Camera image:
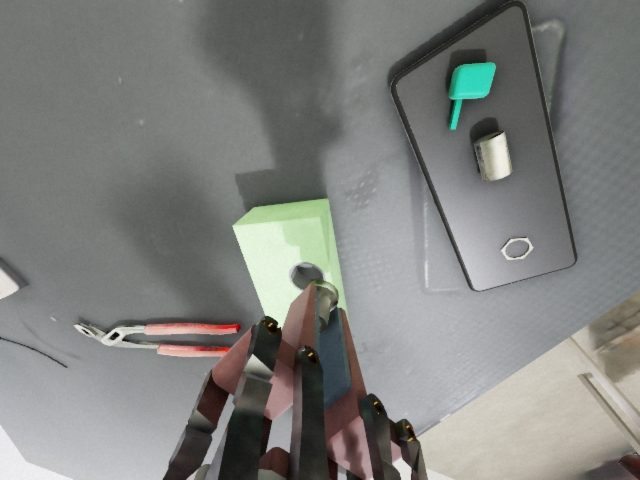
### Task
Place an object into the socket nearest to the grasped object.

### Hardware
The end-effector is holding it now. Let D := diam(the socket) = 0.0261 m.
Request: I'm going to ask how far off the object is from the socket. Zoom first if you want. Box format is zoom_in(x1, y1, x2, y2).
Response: zoom_in(270, 220, 390, 340)
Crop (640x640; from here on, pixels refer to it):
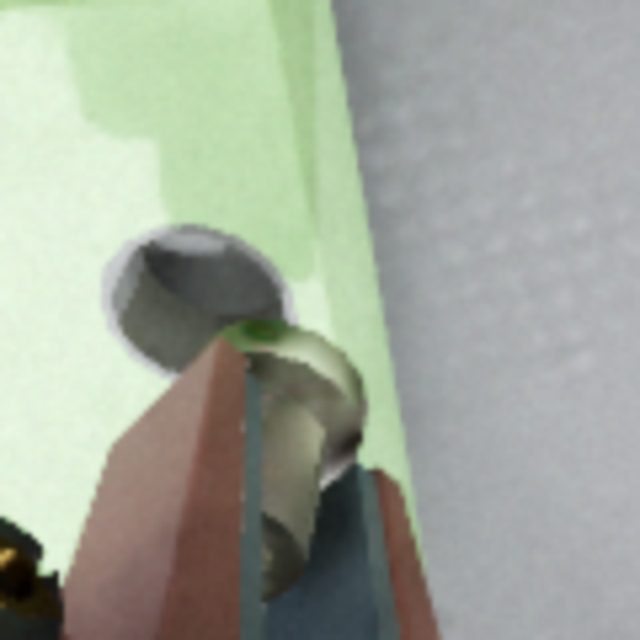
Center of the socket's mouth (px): (197, 309)
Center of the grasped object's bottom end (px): (277, 393)
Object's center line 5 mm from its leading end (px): (270, 419)
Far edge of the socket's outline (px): (179, 375)
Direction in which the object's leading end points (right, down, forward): [0.19, -0.46, 0.87]
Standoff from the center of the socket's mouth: 19.9 mm
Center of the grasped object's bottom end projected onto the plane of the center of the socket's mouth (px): (299, 302)
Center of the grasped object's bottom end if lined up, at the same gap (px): (165, 399)

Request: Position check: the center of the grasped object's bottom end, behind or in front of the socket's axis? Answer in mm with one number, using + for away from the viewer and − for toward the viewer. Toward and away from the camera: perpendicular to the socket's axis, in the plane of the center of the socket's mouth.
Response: -6.7

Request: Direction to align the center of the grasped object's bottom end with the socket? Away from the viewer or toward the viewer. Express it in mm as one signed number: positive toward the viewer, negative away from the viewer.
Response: -6.7
